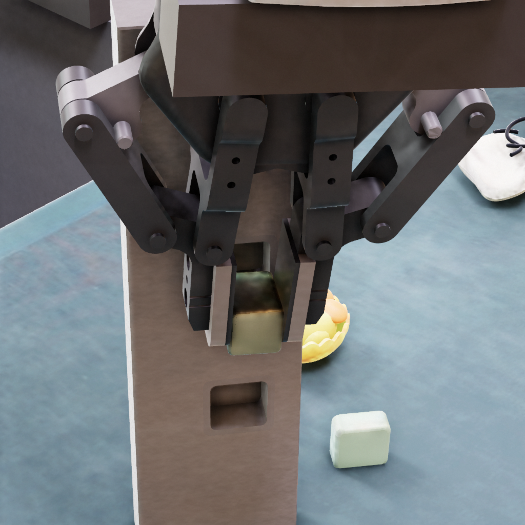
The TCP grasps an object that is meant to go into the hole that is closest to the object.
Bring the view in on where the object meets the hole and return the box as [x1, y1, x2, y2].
[150, 210, 320, 380]
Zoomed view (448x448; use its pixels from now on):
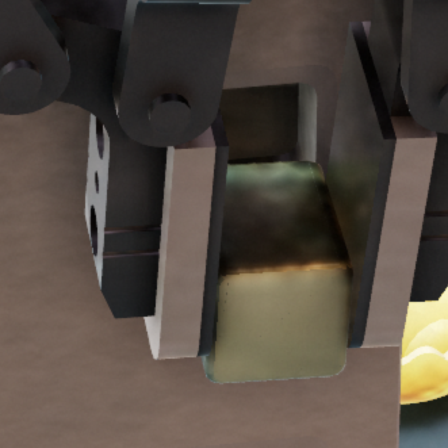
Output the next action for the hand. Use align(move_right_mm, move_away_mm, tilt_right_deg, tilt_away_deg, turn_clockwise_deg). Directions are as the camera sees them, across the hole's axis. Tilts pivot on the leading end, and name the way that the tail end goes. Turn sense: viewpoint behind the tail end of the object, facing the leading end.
align(0.4, -0.4, -1, -1, -3)
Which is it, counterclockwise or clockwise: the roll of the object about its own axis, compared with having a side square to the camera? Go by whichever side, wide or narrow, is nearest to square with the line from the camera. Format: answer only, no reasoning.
clockwise
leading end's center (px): x=249, y=217
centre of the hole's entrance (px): x=236, y=154
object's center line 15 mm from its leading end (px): x=269, y=287
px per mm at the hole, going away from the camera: 6.1
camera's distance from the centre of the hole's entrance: 55.3 cm
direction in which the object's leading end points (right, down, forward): [-0.18, -0.58, 0.80]
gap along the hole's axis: 13.2 mm
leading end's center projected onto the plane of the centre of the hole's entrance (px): x=233, y=158
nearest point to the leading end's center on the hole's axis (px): x=251, y=213
